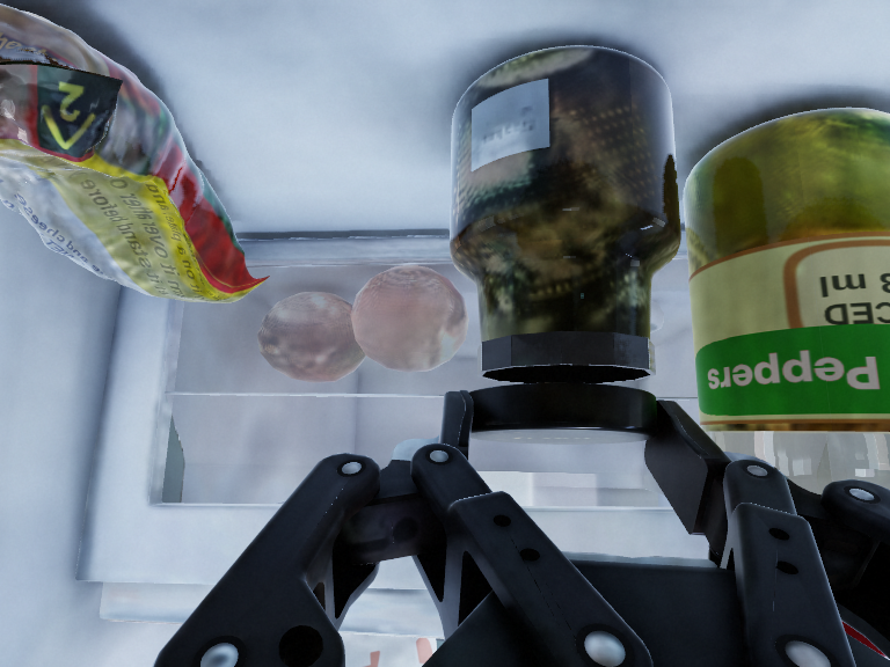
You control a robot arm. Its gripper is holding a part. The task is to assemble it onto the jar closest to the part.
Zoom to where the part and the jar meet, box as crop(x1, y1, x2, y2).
crop(370, 210, 760, 600)
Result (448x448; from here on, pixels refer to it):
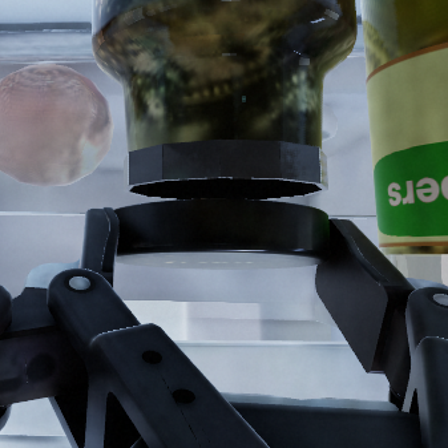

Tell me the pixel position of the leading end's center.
[212, 217]

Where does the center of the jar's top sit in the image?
[222, 190]

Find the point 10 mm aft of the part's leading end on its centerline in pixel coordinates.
[213, 254]

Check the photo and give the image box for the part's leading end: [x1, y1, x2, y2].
[104, 198, 327, 231]

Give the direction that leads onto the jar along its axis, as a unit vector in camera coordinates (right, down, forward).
[0.02, -0.98, 0.19]

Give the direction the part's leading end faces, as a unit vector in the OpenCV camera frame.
[0.03, -0.96, 0.27]

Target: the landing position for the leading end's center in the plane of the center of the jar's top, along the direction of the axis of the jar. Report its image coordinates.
[212, 193]

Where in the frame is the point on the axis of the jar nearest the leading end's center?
[223, 215]

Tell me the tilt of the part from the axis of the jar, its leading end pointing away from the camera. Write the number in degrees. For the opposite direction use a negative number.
4.4

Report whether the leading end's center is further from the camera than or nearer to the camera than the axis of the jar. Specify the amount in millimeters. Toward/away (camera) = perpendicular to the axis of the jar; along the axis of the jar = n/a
Unclear from this view: somewhere between 1.0 mm further and 14.0 mm further. I'd look again from closer, or from another side.
